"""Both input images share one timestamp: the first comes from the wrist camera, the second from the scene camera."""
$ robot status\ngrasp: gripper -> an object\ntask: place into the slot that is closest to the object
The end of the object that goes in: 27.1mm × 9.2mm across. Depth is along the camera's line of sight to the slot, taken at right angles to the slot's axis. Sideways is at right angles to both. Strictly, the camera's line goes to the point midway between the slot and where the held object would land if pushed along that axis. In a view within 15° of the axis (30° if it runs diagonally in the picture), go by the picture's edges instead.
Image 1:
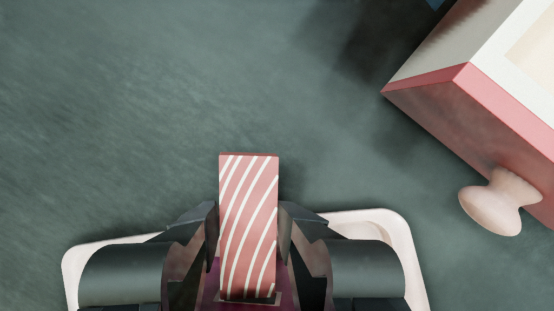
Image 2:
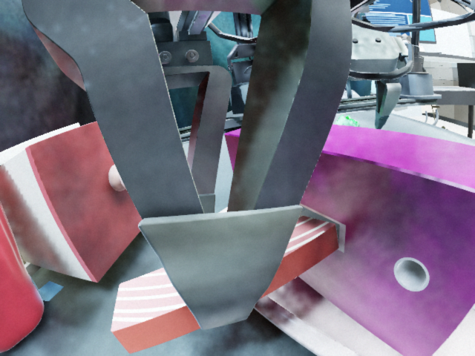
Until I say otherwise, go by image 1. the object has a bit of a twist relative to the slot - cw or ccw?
ccw
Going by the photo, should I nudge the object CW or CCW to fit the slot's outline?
Nudge it 13° CW.
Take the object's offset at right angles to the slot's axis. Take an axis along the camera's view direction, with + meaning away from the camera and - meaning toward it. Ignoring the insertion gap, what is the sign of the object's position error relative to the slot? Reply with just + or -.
+
